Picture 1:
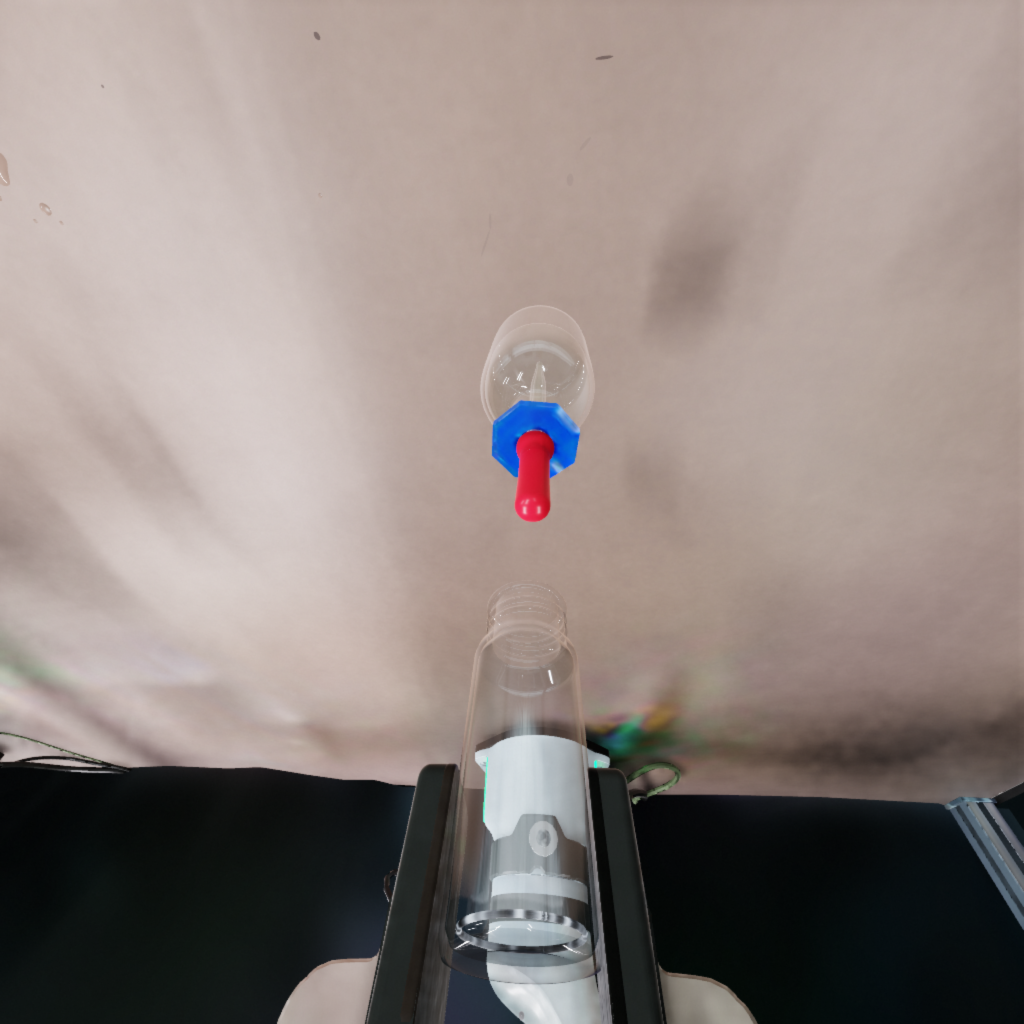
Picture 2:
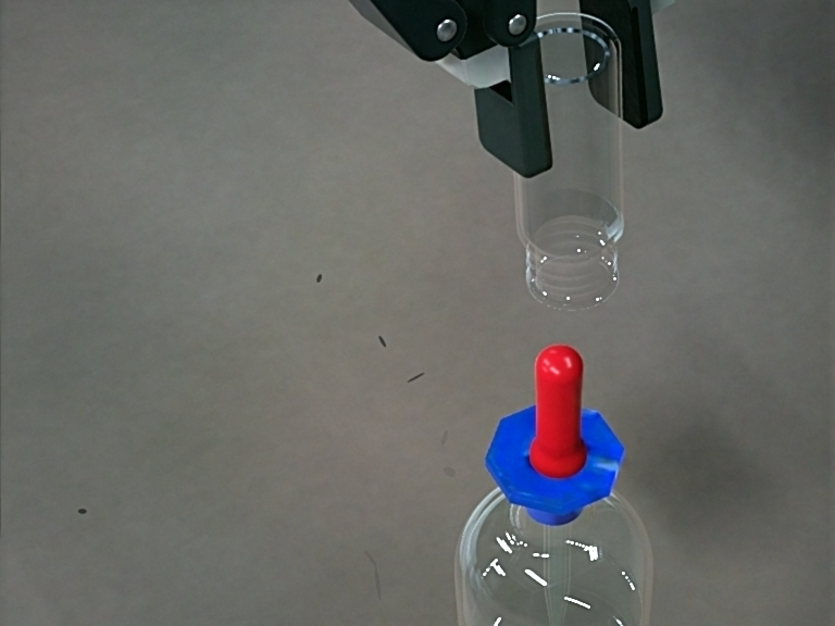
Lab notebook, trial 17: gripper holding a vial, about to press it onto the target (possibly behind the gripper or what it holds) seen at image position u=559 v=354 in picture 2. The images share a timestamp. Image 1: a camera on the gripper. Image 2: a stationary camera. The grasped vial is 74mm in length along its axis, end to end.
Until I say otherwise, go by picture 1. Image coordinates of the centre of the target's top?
[532, 514]

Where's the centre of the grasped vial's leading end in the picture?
[526, 607]

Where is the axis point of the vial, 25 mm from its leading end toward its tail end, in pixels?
[525, 683]

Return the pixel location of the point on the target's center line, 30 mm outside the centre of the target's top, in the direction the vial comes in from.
[528, 582]

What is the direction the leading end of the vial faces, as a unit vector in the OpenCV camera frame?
[0.04, -0.56, 0.83]

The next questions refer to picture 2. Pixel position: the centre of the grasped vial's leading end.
[572, 281]

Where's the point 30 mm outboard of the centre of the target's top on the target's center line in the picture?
[560, 277]

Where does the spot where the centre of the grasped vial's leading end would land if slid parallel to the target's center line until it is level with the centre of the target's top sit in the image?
[571, 370]

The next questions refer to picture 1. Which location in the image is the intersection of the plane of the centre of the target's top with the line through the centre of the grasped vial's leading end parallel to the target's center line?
[530, 528]

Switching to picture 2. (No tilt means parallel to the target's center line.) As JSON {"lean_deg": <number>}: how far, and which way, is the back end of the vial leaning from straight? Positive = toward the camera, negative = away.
{"lean_deg": -6.4}

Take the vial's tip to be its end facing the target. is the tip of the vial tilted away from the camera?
no

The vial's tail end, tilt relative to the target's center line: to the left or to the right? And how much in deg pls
2.3° left

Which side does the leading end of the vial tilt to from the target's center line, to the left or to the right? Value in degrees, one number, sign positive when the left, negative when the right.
-2.3

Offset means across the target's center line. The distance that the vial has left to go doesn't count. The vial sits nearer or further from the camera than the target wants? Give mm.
Nearer, 5.4 mm.

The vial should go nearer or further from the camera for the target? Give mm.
Further, 5.4 mm.

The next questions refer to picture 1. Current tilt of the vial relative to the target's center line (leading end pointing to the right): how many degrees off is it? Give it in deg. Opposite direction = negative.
-1.4

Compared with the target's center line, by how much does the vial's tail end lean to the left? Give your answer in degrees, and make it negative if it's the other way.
-1.4
